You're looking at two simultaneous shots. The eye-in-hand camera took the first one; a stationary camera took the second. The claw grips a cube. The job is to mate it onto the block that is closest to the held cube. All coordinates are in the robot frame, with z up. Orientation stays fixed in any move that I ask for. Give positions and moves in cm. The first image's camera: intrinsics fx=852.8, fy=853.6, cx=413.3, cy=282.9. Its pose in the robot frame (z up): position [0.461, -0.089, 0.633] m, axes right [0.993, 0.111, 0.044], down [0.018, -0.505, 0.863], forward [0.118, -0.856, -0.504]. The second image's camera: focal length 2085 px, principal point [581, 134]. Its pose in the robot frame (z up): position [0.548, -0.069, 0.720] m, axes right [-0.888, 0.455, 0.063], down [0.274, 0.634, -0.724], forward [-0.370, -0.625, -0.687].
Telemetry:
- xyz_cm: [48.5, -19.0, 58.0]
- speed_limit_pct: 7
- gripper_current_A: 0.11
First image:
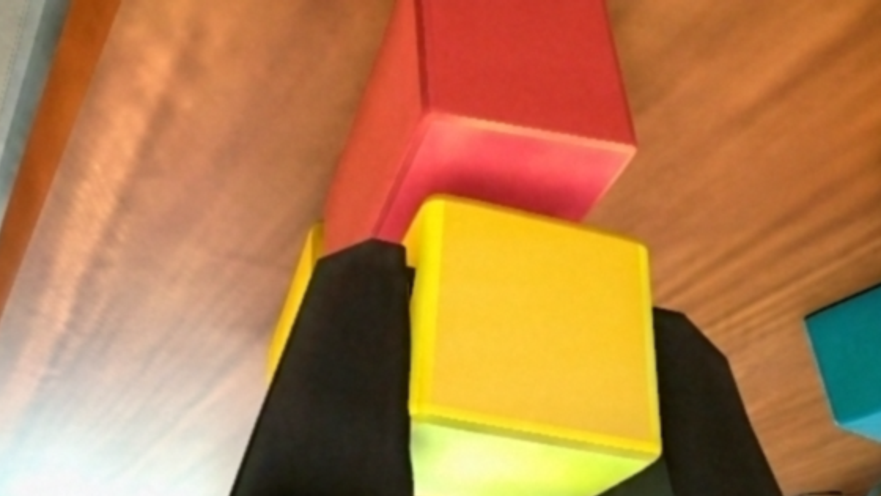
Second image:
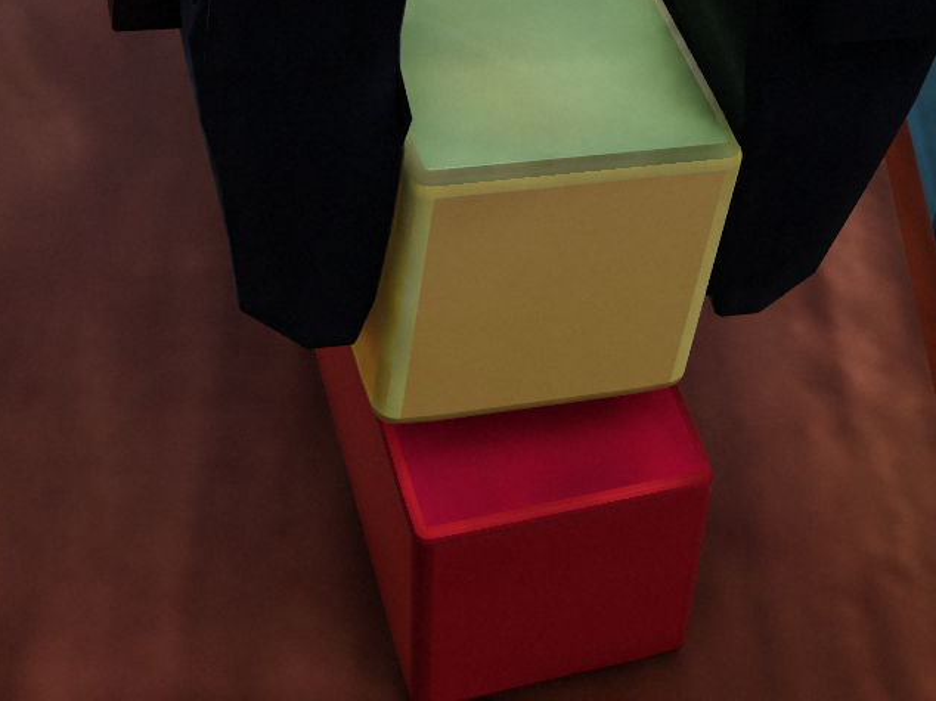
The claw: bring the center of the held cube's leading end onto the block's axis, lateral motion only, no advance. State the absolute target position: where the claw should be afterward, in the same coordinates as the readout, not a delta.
[48.1, -20.0, 58.0]

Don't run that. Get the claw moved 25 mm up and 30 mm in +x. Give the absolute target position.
[51.5, -19.0, 60.5]
